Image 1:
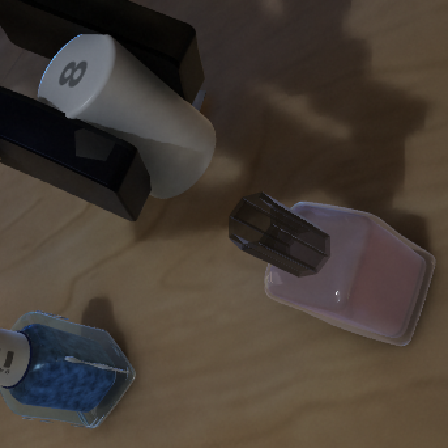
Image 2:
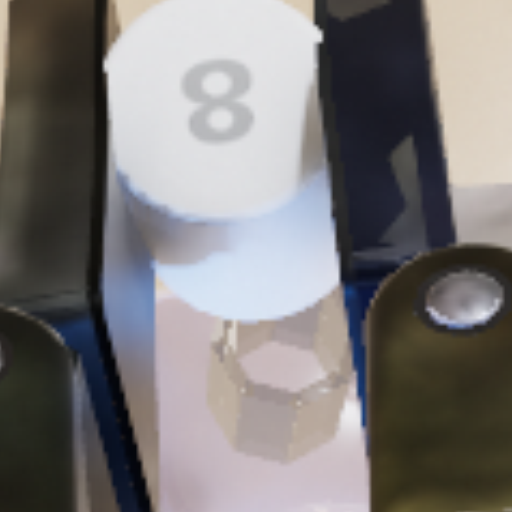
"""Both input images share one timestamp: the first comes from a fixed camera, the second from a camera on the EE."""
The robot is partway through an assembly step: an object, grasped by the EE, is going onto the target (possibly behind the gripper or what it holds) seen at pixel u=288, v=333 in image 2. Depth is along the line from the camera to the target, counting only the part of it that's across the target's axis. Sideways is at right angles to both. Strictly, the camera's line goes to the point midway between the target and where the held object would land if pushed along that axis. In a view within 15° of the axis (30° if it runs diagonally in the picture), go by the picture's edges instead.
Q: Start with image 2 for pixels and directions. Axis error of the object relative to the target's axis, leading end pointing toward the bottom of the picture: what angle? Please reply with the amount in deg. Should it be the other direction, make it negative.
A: -1
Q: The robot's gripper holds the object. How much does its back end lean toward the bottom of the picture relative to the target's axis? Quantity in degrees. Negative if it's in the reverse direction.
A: +1
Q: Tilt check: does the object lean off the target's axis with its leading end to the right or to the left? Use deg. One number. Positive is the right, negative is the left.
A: +6
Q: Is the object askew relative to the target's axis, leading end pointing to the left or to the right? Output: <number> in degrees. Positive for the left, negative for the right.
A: -6
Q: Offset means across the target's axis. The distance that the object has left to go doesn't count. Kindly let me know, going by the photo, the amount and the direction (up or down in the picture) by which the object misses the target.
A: Up, 2.4 mm
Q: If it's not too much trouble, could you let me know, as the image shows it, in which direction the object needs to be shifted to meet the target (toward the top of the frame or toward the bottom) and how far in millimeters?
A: Toward the bottom of the frame, 2.4 mm
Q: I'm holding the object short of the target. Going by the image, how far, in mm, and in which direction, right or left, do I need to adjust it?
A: 3.9 mm, right
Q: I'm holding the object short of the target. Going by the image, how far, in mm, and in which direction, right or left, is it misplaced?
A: 3.9 mm, left
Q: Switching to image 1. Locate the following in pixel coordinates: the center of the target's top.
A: x=251, y=220
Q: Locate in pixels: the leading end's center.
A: x=177, y=156
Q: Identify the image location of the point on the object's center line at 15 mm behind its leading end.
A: x=124, y=114
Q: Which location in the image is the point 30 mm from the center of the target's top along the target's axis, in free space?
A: x=159, y=171
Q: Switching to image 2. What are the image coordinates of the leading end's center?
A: x=253, y=210
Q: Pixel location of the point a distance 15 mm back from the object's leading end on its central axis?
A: x=235, y=154
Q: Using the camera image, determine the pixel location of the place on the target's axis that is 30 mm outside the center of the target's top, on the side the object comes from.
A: x=303, y=240
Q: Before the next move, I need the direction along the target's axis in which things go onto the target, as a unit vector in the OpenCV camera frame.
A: [-0.12, 0.31, 0.94]
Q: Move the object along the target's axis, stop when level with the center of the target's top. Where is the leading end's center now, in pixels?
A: x=244, y=306
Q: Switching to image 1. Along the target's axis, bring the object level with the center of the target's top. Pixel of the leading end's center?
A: x=266, y=208
